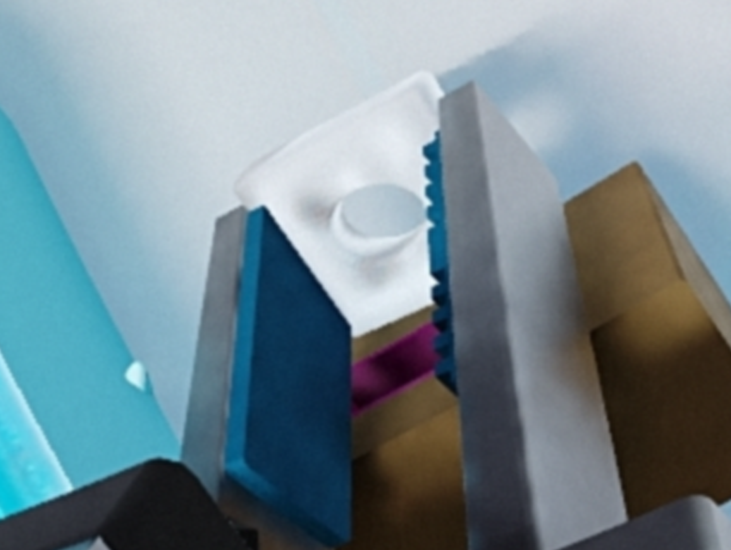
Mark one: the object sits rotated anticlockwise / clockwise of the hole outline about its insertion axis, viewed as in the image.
clockwise
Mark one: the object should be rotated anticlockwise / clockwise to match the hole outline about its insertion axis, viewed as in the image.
anticlockwise
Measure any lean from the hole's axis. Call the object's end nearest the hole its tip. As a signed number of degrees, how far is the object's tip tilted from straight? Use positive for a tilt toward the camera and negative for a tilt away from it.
+4°
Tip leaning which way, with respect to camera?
Toward the camera.
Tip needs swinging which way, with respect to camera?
Away from the camera.
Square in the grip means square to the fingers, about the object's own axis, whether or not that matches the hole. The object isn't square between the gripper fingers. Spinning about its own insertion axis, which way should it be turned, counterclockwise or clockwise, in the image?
counterclockwise
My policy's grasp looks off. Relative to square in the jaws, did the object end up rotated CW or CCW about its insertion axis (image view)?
CW
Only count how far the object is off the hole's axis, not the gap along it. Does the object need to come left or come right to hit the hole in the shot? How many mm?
Left, 4.3 mm
